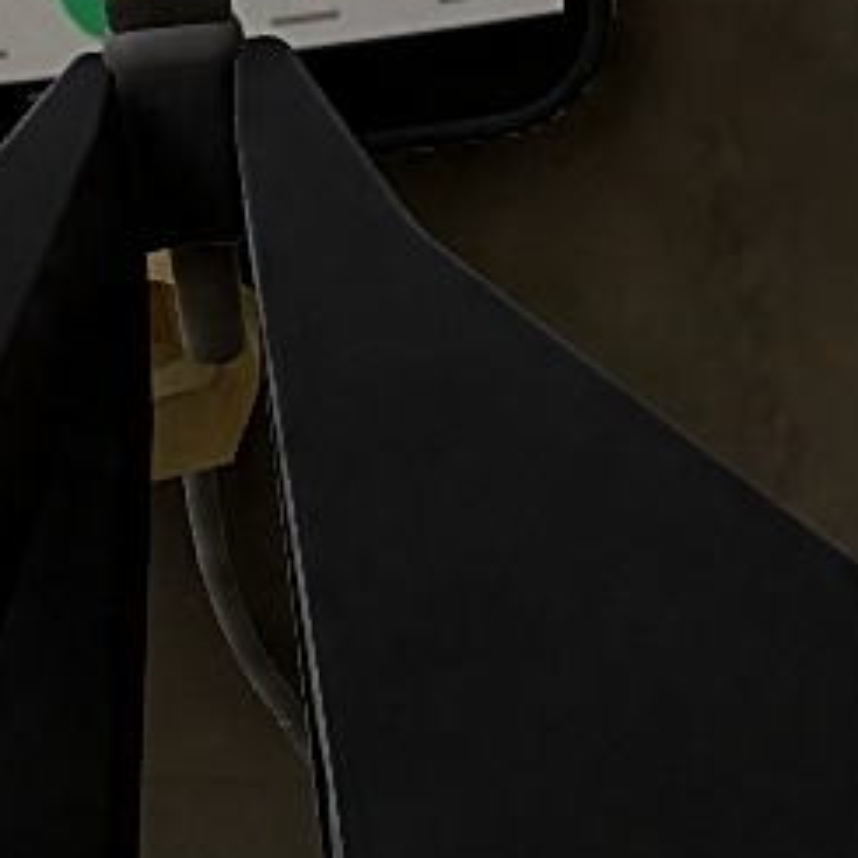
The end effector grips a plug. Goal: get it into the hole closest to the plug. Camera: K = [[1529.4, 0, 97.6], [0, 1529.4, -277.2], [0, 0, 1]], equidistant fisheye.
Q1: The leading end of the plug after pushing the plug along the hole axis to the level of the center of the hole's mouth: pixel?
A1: (219, 357)
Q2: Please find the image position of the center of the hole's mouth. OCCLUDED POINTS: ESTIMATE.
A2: (144, 325)
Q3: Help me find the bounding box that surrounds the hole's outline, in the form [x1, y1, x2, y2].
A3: [90, 280, 199, 372]
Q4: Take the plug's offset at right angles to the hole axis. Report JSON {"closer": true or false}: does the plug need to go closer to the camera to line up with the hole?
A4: {"closer": false}
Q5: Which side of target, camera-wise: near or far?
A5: Near.
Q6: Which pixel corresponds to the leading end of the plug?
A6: (215, 343)
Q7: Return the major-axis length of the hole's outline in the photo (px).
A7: 110 px
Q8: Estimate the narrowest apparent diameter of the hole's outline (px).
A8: 91 px
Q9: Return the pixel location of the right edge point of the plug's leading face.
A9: (246, 335)
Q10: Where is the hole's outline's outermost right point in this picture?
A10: (197, 310)
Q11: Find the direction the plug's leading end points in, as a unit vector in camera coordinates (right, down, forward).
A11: [0.14, 0.92, 0.37]
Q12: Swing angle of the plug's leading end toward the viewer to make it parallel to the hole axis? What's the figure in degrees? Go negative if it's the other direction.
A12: -14
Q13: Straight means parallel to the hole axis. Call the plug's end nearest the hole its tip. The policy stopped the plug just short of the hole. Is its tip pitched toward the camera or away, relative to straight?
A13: Its tip is pitched toward the camera.
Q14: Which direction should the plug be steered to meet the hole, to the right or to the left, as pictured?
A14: It should be steered to the left.
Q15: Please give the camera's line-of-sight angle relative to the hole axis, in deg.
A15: 32°
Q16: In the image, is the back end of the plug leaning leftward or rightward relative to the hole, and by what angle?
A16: Rightward, 5°
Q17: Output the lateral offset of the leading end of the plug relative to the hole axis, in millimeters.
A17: 7 mm
